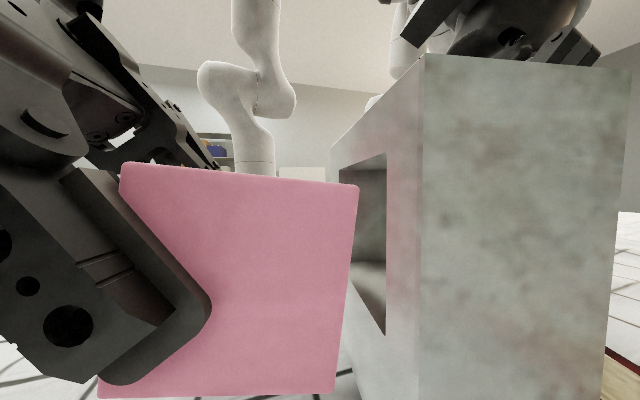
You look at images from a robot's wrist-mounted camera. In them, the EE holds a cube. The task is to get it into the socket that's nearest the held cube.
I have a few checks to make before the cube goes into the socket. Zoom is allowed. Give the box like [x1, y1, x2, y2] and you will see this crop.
[90, 20, 470, 400]
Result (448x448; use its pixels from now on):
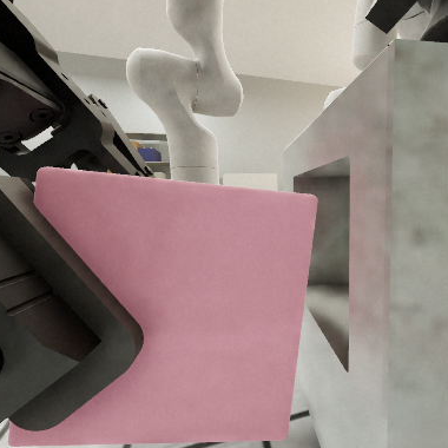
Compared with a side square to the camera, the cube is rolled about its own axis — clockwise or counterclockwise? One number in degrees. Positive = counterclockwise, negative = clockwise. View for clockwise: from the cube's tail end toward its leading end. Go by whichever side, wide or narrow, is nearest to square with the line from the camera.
-17.5
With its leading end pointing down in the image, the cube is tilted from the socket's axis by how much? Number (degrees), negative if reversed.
8.9
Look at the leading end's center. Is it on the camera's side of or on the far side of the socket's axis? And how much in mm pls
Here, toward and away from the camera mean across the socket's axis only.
Camera's side, 5 mm
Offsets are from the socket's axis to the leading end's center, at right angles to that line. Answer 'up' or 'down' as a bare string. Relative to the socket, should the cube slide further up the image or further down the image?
up
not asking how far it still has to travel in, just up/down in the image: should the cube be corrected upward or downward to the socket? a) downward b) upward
b
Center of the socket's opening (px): (312, 245)
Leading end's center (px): (282, 279)
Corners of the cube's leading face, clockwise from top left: (280, 200), (321, 195), (288, 446), (265, 318)
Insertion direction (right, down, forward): [0.99, -0.03, 0.14]
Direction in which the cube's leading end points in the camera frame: [0.99, 0.12, 0.12]
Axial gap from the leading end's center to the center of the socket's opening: 12 mm
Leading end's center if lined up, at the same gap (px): (277, 247)
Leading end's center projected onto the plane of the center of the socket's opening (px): (321, 276)
